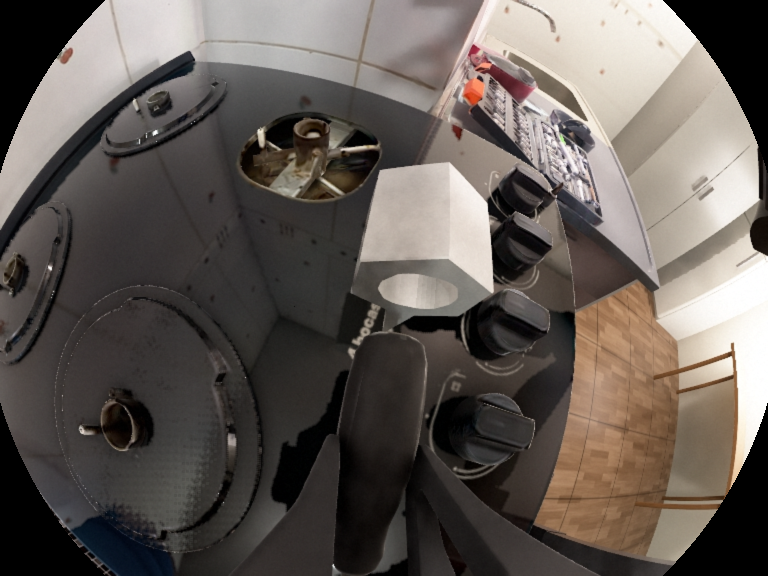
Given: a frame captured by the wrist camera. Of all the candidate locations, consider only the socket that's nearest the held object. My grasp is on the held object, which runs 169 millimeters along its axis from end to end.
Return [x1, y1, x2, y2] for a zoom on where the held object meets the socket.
[210, 166, 620, 576]
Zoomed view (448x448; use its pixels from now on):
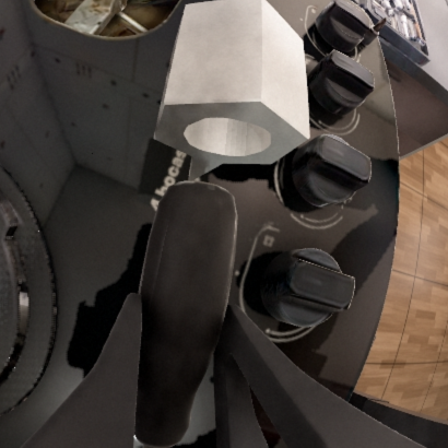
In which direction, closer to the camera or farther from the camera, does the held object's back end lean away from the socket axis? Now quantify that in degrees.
farther, 6 deg
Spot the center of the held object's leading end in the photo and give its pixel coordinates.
(201, 185)
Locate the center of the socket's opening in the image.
(227, 139)
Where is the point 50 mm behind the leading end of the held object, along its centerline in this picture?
(174, 341)
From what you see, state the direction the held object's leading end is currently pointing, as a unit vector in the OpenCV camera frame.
[0.16, -0.93, 0.32]
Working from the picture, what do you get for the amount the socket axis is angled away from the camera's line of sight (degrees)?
66 deg
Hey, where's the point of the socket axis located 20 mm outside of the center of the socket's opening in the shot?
(220, 199)
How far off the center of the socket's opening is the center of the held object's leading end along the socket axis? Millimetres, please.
16.3 mm
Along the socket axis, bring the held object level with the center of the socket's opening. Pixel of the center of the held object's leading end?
(208, 136)
